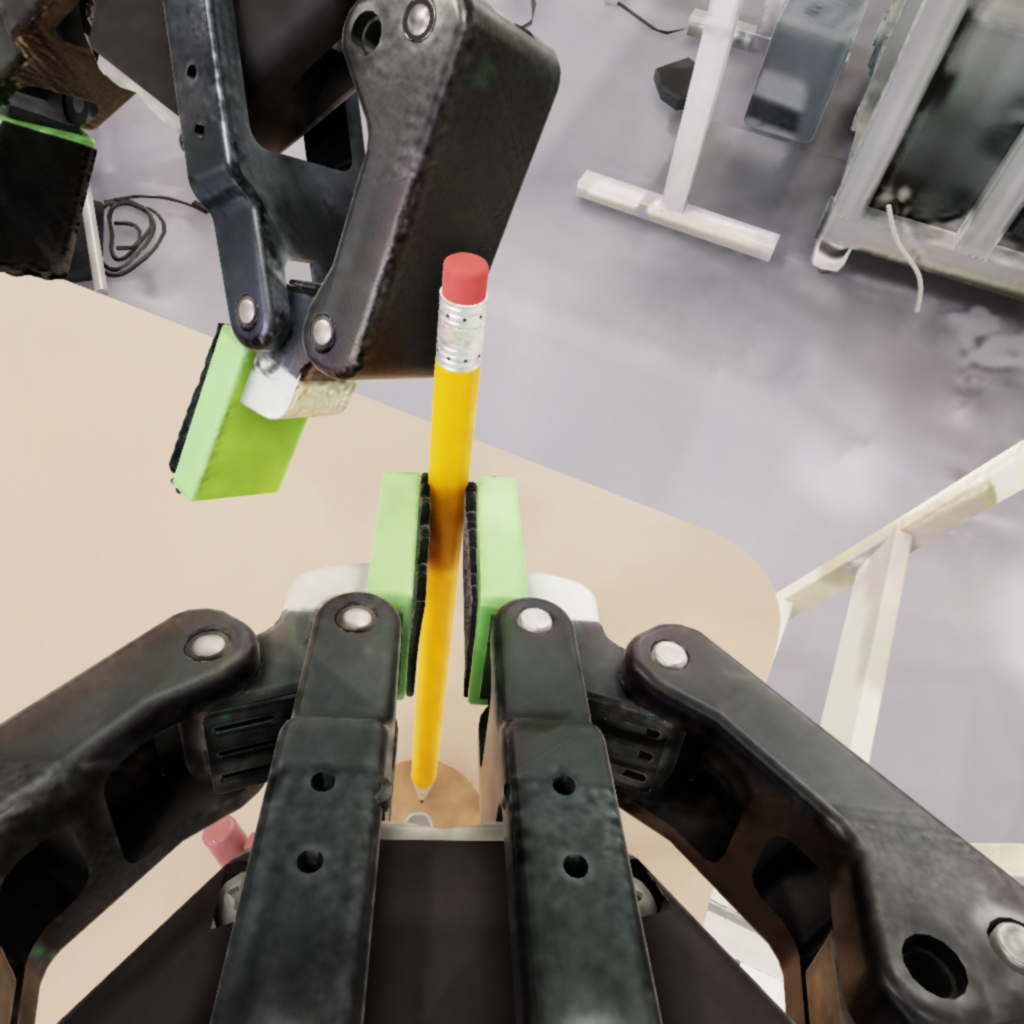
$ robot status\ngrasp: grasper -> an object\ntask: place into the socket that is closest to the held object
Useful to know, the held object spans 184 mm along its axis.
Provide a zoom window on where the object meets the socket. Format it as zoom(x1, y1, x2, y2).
zoom(350, 750, 460, 860)
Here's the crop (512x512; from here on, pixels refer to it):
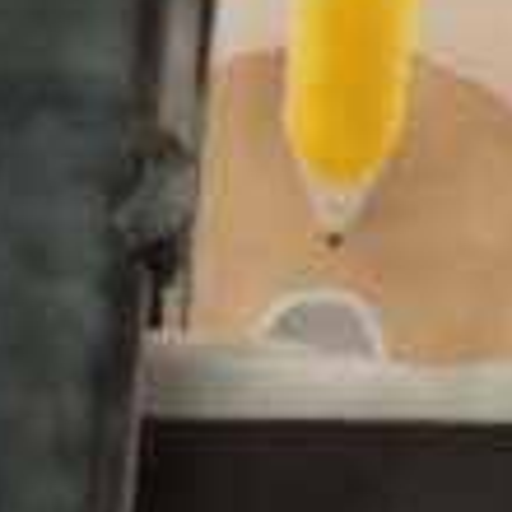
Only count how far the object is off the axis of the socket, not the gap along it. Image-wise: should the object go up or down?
Down
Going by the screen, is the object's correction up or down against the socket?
The correction is down on the screen.
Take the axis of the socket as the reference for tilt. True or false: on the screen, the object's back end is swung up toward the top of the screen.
True
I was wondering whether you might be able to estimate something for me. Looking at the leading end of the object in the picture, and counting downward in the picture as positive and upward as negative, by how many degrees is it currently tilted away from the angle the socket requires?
+11°
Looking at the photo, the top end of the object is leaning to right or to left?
right
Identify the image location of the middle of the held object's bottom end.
x=333, y=243
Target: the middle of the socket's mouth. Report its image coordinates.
x=315, y=362
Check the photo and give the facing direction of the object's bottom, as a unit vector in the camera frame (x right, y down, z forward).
[-0.12, 0.69, 0.71]
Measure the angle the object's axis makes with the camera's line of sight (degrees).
24
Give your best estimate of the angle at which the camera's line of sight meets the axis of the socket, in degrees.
11
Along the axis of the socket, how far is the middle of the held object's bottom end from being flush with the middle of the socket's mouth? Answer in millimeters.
Hard to tell when looking along the axis: about 0 to 24 mm. A look from the side would help.
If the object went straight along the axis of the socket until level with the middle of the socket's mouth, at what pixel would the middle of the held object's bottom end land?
x=334, y=253
